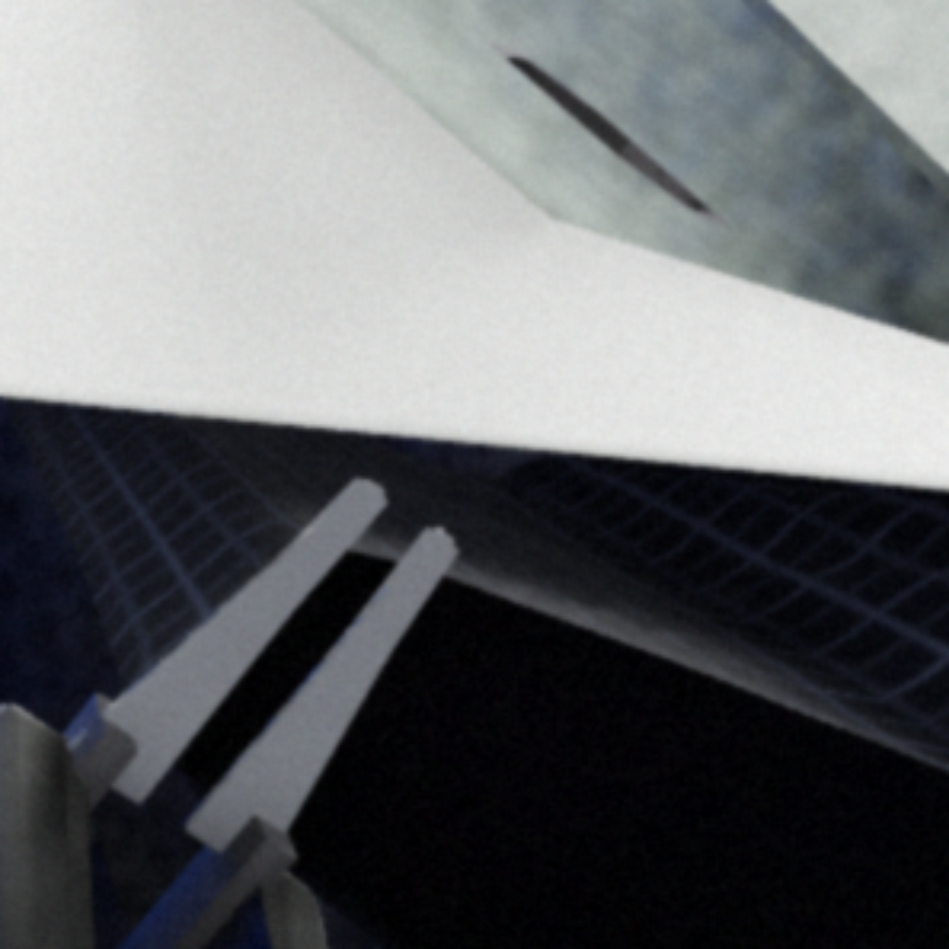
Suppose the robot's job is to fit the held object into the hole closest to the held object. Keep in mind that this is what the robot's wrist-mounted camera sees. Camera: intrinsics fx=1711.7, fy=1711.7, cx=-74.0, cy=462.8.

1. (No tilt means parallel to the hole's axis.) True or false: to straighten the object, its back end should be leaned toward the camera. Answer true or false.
true
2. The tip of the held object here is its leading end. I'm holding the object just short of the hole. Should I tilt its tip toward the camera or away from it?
Away from the camera.
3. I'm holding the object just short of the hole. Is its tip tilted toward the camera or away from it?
Toward the camera.
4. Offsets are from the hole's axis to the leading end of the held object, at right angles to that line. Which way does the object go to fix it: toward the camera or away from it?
Away from the camera, 2.6 mm.
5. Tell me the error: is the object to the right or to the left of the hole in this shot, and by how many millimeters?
To the right, 5.4 millimeters
